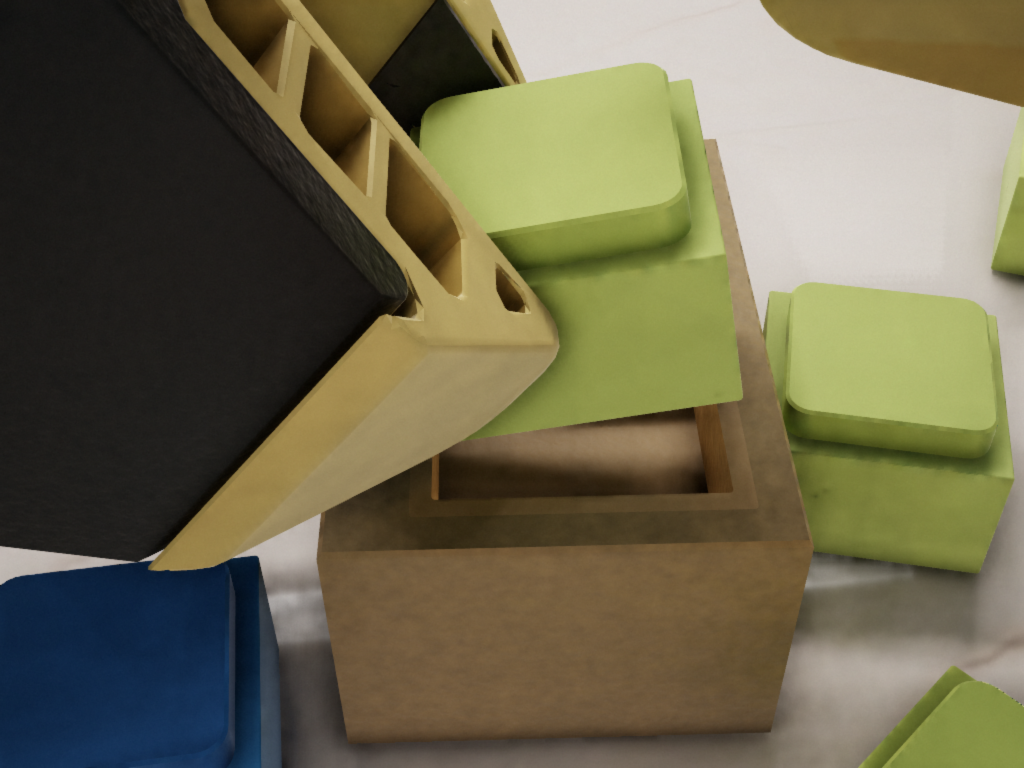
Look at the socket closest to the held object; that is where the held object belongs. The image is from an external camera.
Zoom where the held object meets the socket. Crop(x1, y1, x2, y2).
crop(320, 20, 840, 540)
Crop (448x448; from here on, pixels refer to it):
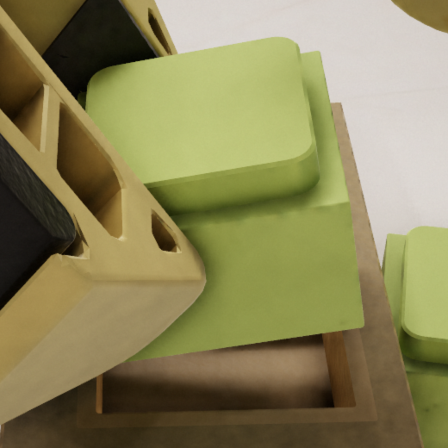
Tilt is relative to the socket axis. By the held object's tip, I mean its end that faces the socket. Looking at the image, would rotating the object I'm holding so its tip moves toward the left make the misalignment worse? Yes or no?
No
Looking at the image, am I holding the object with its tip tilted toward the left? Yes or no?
No
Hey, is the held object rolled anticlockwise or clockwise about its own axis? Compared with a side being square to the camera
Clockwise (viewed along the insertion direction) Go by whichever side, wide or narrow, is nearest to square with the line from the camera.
Clockwise
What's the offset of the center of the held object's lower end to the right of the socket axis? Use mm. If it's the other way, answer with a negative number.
0.7
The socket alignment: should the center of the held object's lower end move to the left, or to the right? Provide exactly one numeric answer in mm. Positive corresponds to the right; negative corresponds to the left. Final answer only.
-0.7
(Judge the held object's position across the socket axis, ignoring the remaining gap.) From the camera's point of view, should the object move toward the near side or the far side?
Toward the near side.
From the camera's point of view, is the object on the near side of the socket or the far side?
The far side.
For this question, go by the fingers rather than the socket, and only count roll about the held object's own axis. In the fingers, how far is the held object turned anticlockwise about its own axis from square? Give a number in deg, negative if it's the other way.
-1
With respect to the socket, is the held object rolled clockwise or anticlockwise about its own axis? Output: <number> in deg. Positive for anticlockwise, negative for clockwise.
-1
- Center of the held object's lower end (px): x=226, y=261
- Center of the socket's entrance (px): x=218, y=319
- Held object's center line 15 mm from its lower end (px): x=206, y=169
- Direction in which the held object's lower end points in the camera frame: [0.20, 0.71, 0.67]
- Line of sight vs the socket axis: 46°
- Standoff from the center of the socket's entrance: 8.8 mm
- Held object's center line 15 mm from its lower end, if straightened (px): x=230, y=168
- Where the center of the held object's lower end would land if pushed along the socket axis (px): x=224, y=310
